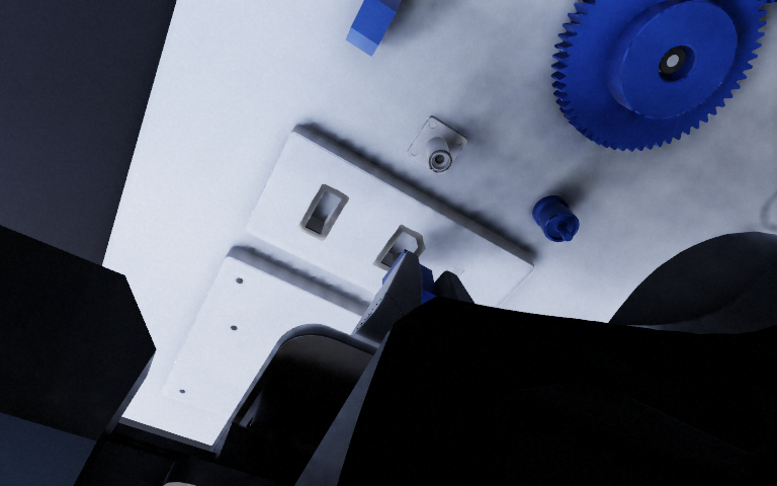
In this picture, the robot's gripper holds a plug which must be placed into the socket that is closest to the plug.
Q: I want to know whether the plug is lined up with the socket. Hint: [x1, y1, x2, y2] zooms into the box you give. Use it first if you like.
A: [360, 190, 470, 300]
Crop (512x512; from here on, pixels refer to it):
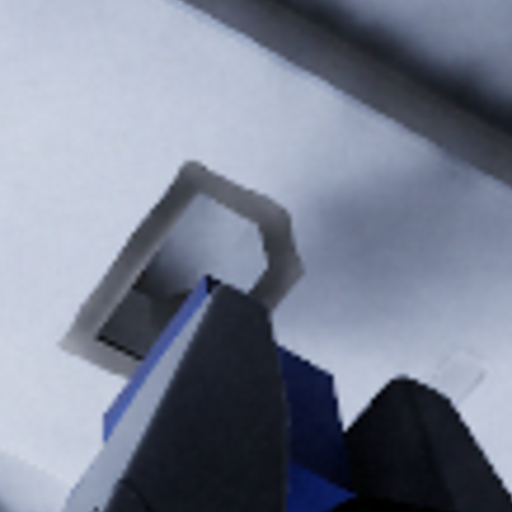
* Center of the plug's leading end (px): (192, 367)
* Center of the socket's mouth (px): (190, 291)
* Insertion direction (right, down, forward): [0.01, -0.53, 0.85]
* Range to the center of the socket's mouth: 17.7 cm
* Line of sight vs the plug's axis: 32 degrees
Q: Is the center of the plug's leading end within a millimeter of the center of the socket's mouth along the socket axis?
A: No
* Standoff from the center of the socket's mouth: 14.8 mm
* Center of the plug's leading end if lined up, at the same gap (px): (192, 386)
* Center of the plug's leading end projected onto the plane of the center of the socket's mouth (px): (190, 272)
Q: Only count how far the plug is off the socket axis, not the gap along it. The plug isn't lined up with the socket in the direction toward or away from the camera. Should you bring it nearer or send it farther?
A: Farther
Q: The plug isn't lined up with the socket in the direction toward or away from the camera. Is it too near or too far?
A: Too near
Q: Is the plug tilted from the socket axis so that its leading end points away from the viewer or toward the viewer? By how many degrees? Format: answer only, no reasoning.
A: Away, 3 degrees
